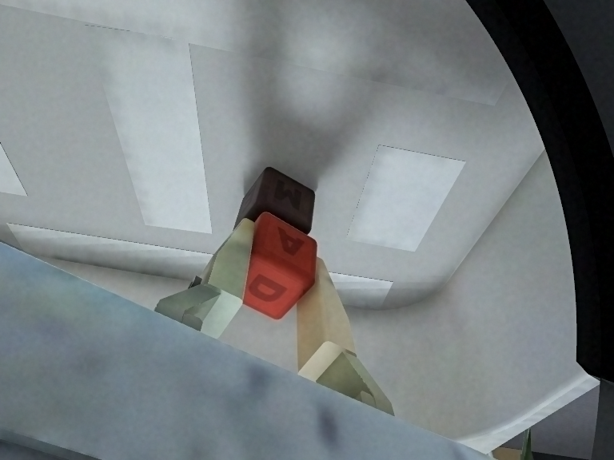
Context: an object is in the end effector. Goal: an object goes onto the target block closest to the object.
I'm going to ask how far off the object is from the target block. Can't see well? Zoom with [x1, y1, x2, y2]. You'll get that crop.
[200, 150, 380, 330]
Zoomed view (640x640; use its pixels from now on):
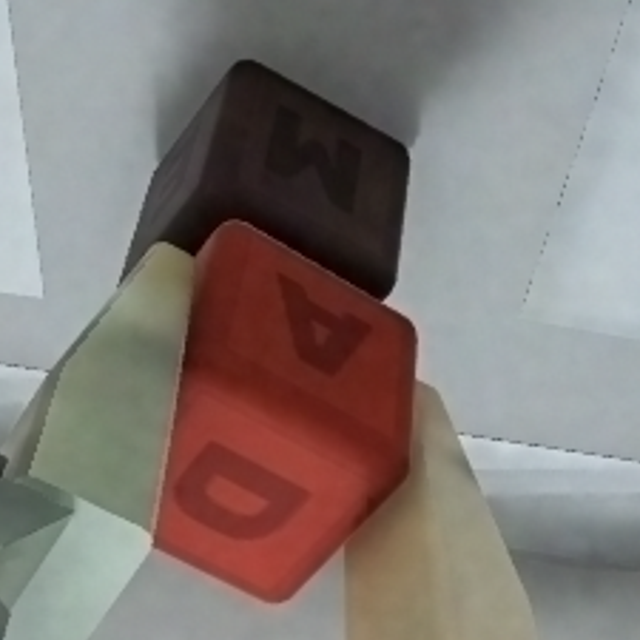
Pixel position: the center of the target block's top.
(249, 303)
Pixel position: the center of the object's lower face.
(269, 337)
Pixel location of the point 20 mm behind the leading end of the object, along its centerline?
(251, 425)
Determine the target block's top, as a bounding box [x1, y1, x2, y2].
[111, 194, 394, 397]
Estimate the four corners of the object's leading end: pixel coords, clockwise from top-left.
(231, 208), (421, 319), (302, 452), (121, 355)
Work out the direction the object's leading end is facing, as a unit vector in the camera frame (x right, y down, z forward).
[0.05, -0.58, 0.82]
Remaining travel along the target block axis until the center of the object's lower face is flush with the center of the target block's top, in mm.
6.3 mm
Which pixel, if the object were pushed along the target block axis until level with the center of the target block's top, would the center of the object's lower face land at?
(275, 307)
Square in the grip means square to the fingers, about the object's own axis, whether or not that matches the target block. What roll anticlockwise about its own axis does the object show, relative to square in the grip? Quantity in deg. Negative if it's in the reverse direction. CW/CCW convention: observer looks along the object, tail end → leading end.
-1
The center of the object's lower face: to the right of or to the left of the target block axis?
Right
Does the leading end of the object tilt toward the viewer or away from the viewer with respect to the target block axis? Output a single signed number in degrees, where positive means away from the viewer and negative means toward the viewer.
11
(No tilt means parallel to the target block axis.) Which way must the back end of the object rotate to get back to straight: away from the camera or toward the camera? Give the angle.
Away from the camera, 11°
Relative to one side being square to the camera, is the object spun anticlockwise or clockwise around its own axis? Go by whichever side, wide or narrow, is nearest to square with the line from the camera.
Clockwise
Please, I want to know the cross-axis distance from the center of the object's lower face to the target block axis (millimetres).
3.9
